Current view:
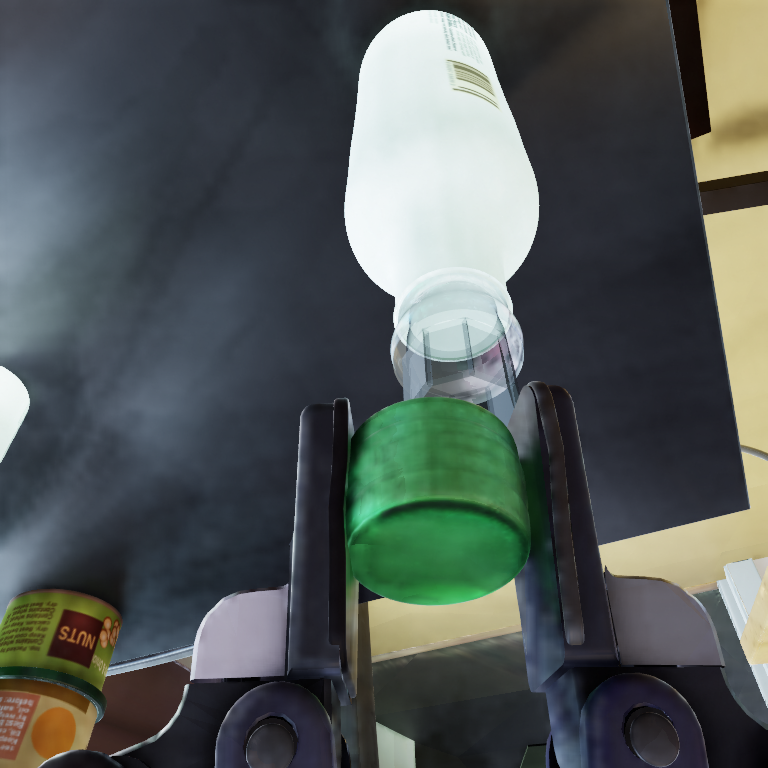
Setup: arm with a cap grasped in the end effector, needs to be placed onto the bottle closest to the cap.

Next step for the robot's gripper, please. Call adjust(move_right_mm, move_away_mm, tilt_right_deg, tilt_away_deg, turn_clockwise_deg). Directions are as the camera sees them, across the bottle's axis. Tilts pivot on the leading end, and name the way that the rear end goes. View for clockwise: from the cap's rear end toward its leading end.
adjust(6.2, 9.5, 0, 3, 0)
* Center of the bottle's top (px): [464, 414]
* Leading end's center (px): [430, 456]
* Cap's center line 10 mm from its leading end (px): [433, 510]
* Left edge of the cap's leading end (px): [344, 464]
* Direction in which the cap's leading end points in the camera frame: [0.00, -0.66, 0.75]
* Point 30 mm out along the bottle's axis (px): [483, 566]
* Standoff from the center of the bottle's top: 17 mm
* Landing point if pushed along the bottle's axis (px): [424, 379]
